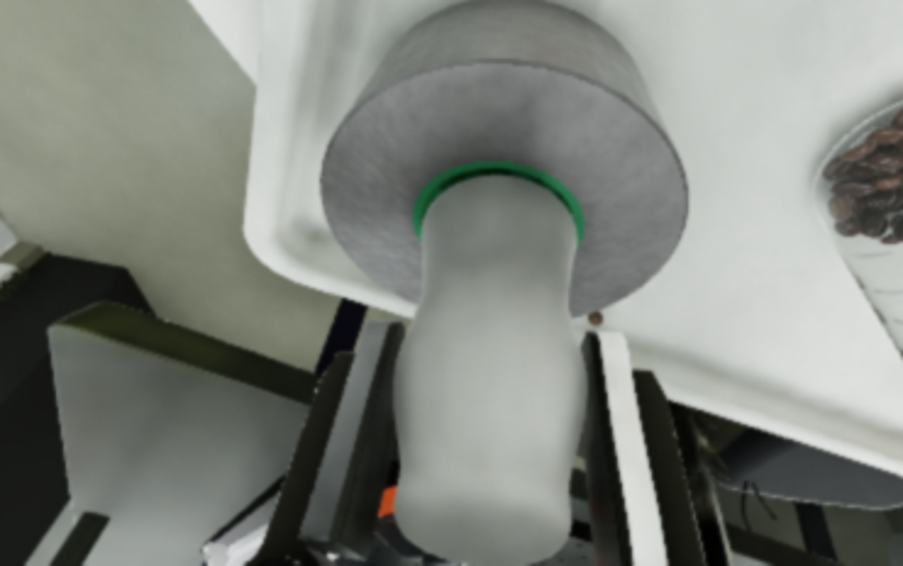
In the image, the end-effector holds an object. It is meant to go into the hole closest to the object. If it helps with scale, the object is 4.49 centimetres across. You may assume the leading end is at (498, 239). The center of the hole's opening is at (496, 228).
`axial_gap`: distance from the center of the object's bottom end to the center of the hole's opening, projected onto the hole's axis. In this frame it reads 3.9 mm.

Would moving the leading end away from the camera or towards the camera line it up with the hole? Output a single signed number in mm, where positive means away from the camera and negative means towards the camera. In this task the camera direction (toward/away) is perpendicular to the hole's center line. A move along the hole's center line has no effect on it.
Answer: 0

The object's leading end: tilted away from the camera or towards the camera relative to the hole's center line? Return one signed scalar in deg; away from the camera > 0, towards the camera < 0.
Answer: 7

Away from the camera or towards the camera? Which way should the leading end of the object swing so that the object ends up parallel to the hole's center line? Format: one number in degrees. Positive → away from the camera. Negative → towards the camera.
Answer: -7

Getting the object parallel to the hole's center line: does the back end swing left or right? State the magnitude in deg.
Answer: 1° left
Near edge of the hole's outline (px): (501, 168)
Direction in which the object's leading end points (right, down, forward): [0.08, -0.53, 0.85]
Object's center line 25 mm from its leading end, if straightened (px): (492, 315)
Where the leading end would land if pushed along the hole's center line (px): (499, 229)
